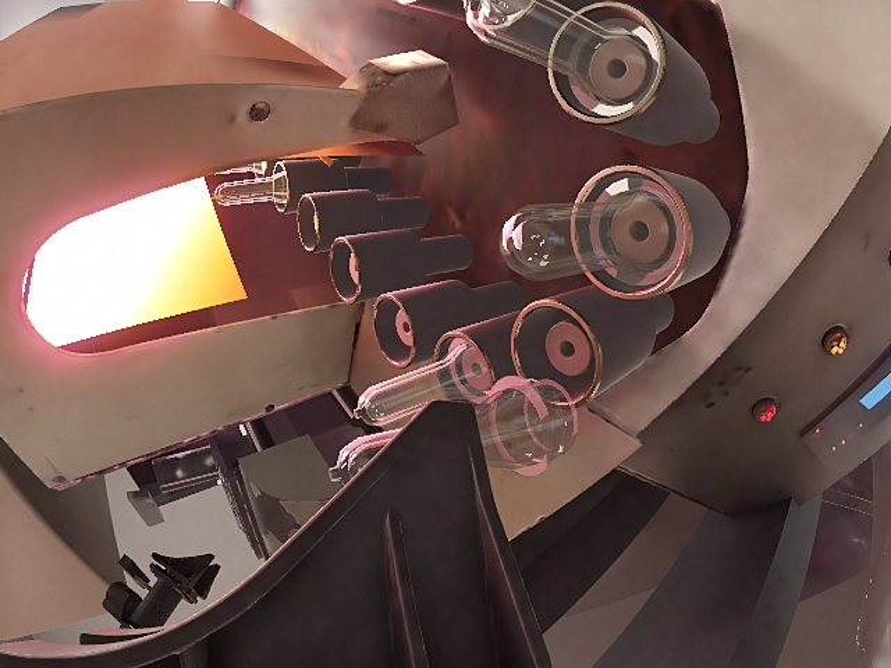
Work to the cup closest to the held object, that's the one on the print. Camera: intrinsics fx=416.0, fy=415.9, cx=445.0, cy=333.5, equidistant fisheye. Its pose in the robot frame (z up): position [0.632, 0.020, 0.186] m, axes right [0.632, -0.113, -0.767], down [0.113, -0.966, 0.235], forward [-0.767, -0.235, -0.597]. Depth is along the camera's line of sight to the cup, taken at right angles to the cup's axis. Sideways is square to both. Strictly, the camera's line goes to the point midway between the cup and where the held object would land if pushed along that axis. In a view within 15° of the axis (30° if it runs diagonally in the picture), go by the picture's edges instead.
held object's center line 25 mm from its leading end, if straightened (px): [494, 449]
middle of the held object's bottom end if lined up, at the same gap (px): [528, 367]
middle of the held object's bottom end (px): [549, 417]
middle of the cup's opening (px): [552, 356]
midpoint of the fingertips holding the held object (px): [436, 417]
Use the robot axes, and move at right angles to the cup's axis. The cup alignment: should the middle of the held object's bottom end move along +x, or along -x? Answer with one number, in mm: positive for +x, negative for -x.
-7.7
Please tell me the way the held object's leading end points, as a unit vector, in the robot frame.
[0.16, -0.11, -0.98]
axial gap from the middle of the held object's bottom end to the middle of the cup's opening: 12.7 mm
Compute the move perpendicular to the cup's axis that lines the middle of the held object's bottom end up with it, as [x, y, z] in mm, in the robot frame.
[-7.7, 15.6, 0.0]
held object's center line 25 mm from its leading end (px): [485, 436]
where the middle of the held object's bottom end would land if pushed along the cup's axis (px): [571, 403]
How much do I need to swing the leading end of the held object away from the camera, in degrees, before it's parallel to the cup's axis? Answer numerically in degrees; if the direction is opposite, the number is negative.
4.3
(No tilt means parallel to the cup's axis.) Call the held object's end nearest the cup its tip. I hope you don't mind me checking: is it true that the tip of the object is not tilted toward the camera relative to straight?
No
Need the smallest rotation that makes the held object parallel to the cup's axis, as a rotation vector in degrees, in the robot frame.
[6, 9, 0]
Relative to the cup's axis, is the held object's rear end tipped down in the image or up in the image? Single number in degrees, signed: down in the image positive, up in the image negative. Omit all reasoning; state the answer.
-10.3
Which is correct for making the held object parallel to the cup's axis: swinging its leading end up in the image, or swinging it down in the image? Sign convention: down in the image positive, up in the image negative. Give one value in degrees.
-10.3
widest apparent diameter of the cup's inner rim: 100 px
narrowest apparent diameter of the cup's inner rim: 75 px
